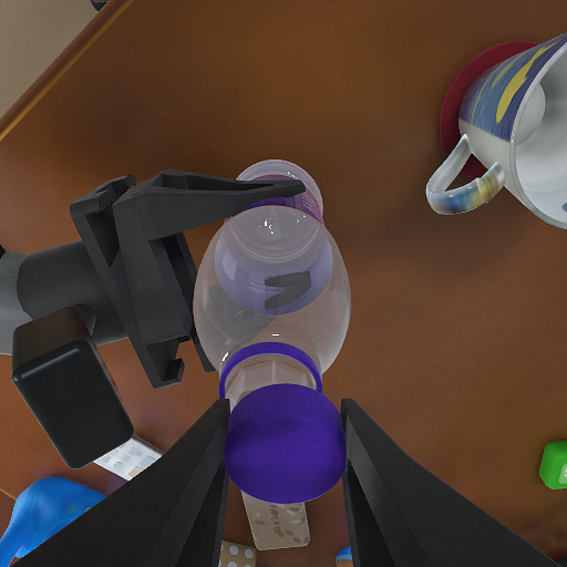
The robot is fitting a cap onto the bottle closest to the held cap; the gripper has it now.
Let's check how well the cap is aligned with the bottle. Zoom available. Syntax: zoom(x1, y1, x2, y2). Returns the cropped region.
zoom(160, 270, 390, 500)
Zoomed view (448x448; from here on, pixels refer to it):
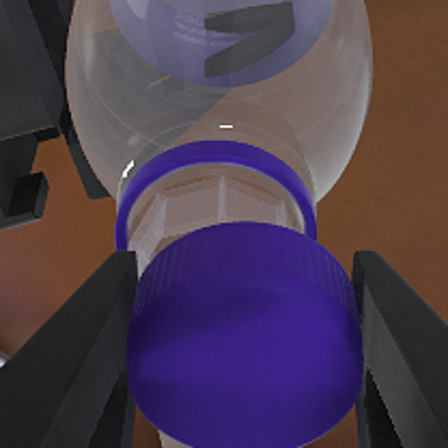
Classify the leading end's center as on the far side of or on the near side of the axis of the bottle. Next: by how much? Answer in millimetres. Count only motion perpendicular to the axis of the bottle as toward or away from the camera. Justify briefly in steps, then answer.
Leading end at (244, 310), bottle at (215, 289)
Gap along the axis ≈ 0.9 mm
Pushed straight on, it lands at (244, 304)
Its miss has a component of 15.8 px to the far side
Scale that way ≈ 5.71 px/mm
Offset = 15.8 / 5.71 = 2.8 mm
=> Far side, 2.8 mm
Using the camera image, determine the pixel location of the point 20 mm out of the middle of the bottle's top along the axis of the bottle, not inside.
(212, 418)
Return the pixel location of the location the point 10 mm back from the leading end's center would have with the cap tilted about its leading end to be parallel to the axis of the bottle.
(245, 370)
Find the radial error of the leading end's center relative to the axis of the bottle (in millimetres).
4.8 mm
